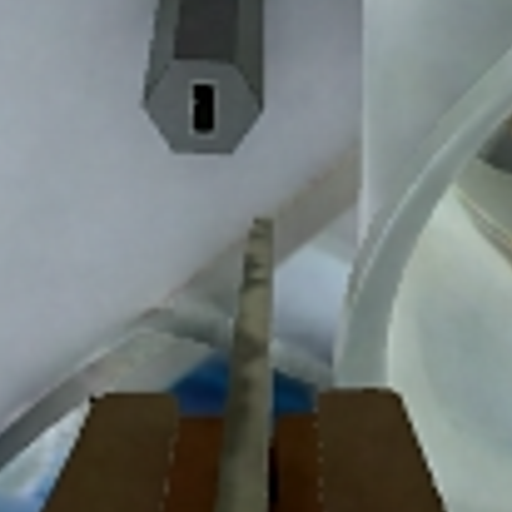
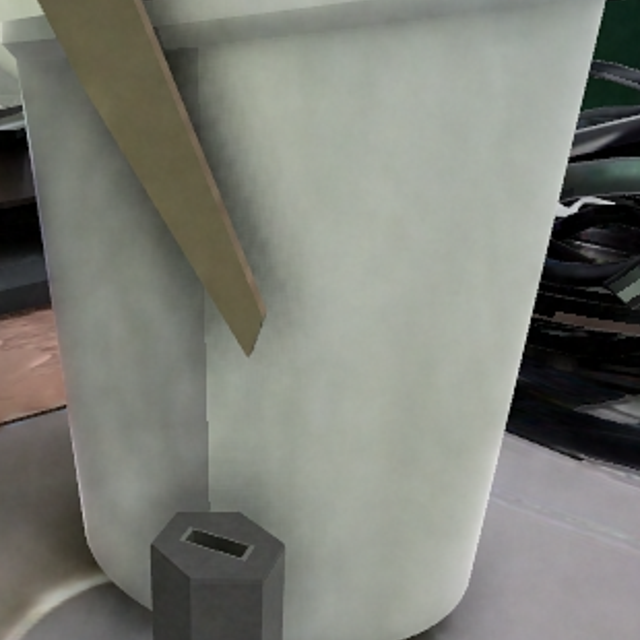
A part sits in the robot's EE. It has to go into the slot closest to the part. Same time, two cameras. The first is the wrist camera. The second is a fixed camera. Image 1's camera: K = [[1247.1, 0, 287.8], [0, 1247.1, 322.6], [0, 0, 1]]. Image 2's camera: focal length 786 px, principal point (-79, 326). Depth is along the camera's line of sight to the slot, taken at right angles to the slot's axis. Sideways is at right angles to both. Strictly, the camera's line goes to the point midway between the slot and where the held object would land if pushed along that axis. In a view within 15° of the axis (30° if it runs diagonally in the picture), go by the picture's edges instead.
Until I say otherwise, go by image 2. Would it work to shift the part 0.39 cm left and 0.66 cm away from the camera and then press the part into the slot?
No. That move goes the wrong way. Swing the part's rear end 21.9° right and 6.6° toward the camera, pivoting on its leading end. Twist it 3.6° clockwise, as seen from its rear end. Shift the part 0.39 cm left and 0.66 cm toward the camera. Then guide it straight in.

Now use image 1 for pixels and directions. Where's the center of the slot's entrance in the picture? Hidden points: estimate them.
(203, 108)

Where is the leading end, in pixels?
(263, 221)

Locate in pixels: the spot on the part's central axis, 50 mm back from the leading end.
(256, 362)

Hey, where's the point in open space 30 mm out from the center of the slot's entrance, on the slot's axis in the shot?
(191, 252)

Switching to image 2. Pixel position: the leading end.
(254, 354)

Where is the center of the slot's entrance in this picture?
(216, 543)

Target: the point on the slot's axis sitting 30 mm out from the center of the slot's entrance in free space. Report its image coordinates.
(216, 303)

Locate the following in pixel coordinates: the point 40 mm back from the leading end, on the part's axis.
(112, 27)

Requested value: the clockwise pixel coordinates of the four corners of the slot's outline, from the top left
(193, 529), (249, 546), (241, 558), (184, 540)

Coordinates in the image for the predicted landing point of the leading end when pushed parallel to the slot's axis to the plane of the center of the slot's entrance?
(251, 514)

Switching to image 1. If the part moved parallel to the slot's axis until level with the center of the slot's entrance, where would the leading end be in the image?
(263, 122)

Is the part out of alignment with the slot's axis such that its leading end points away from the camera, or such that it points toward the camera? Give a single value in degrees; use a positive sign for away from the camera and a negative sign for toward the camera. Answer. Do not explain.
+22.8

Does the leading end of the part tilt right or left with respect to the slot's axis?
right

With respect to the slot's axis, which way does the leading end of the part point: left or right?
right
